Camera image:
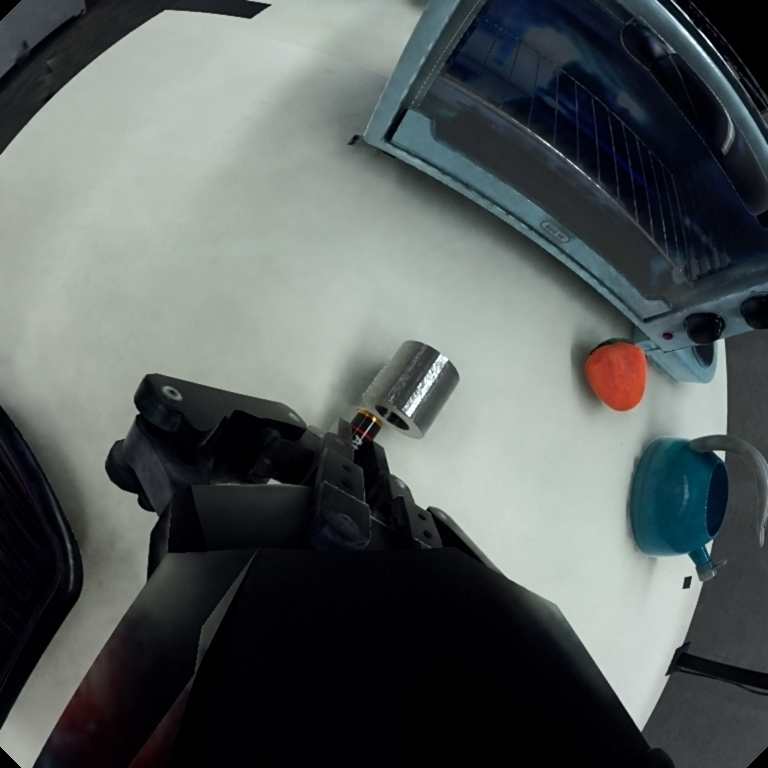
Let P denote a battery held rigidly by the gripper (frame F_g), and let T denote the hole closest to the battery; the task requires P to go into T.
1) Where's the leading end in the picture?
(371, 417)

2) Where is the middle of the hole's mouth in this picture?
(392, 418)

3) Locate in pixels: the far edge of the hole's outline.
(388, 421)

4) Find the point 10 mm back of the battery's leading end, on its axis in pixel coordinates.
(359, 433)

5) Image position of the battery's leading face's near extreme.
(373, 414)

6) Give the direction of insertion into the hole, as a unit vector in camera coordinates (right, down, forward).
[0.56, -0.76, 0.32]

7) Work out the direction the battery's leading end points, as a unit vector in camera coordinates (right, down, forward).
[0.55, -0.77, 0.32]

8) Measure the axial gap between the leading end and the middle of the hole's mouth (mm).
4.5

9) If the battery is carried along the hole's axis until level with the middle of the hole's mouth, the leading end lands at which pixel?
(376, 409)

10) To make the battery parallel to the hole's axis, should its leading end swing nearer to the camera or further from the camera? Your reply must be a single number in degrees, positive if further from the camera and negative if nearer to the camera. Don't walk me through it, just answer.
0

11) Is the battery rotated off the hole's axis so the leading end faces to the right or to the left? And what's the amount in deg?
1° left

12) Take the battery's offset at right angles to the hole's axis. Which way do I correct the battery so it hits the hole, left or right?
right

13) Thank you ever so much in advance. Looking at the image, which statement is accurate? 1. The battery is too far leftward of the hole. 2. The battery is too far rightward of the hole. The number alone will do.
1

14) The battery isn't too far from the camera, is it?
Yes, it is.

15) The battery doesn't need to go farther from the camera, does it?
No, it doesn't.

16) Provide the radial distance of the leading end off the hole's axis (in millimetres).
9.1
